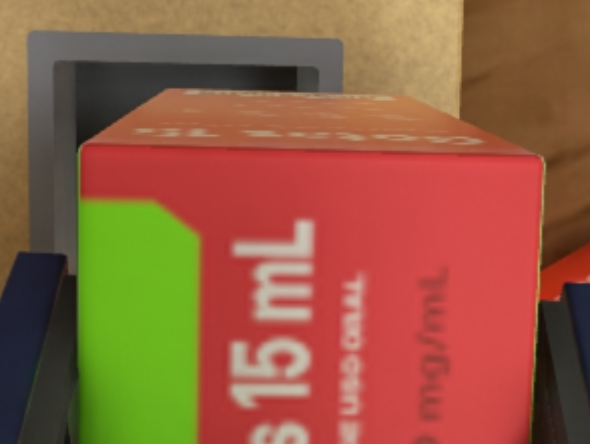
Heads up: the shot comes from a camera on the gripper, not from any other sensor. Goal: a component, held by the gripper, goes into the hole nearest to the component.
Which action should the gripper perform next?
Swing the component's back end 3 deg to the right, pivoting on its leading end. Shift the component 13.2 mm to the left. Then push it straight in.
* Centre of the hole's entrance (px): (187, 215)
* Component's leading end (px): (285, 236)
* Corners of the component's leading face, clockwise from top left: (164, 87), (412, 95), (401, 378), (161, 376)
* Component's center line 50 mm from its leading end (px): (295, 313)
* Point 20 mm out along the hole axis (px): (187, 235)

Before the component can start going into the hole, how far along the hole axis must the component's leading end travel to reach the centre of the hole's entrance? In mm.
Unclear from nearly end-on: probably 10 to 31 mm. A side view would help.
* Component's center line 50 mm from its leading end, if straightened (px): (322, 311)
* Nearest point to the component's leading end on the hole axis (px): (187, 229)
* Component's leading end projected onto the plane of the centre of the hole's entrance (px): (278, 222)
